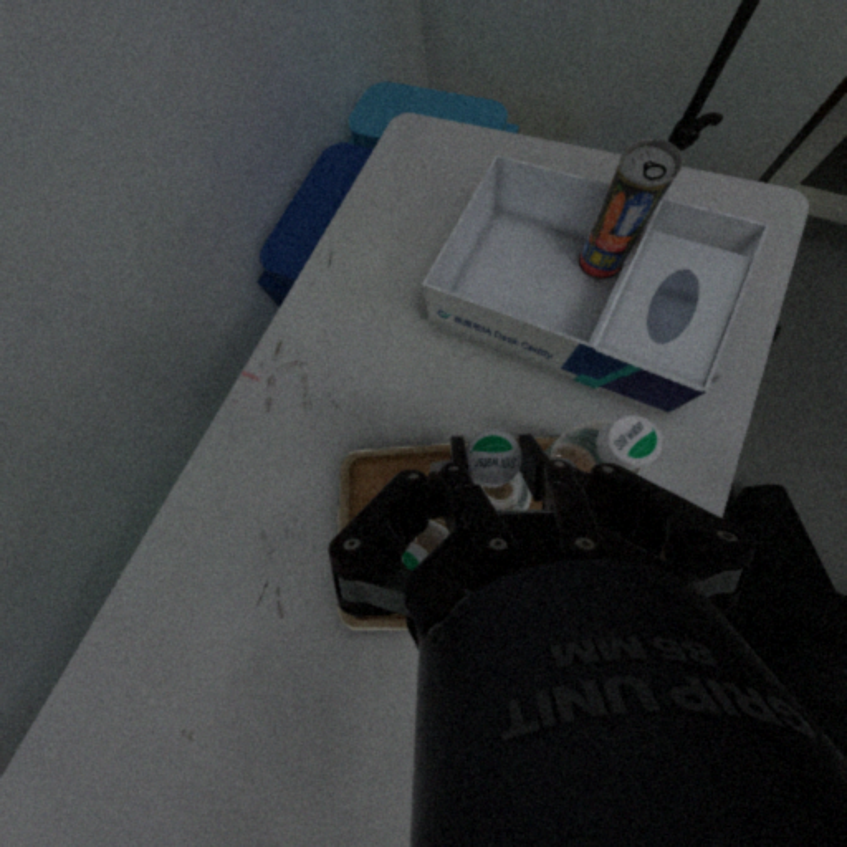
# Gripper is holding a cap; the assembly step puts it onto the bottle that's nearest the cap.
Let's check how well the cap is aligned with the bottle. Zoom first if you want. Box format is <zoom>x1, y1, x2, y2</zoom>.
<zoom>410, 380, 580, 550</zoom>
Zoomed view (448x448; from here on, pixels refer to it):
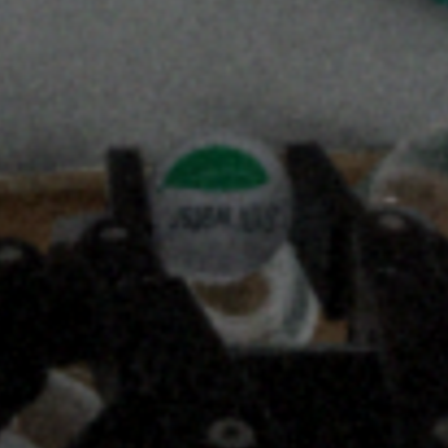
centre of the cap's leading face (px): [210, 210]
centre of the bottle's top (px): [235, 269]
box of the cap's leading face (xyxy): [139, 139, 283, 283]
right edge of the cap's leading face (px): [283, 209]
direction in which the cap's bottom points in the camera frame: [0.06, 0.23, 0.97]
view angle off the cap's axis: 10 deg
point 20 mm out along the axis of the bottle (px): [242, 260]
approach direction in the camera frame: [0.13, 0.26, 0.96]

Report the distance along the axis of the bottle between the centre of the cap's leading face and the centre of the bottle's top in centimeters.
Can't tell exactly when looking along the axis: probably 0.20 to 2.60 cm. A look from the side would help.
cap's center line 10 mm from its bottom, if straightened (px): [213, 203]
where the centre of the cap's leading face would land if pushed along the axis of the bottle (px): [208, 217]

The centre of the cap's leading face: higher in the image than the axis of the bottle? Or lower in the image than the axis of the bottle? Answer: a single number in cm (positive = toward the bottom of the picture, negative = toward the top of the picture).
-1.21

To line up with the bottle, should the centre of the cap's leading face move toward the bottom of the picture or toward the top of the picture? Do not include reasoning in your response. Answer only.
down

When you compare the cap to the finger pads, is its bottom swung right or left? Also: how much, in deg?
0 deg

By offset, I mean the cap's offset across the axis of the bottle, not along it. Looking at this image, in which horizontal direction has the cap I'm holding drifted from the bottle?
To the left.

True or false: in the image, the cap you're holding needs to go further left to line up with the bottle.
False
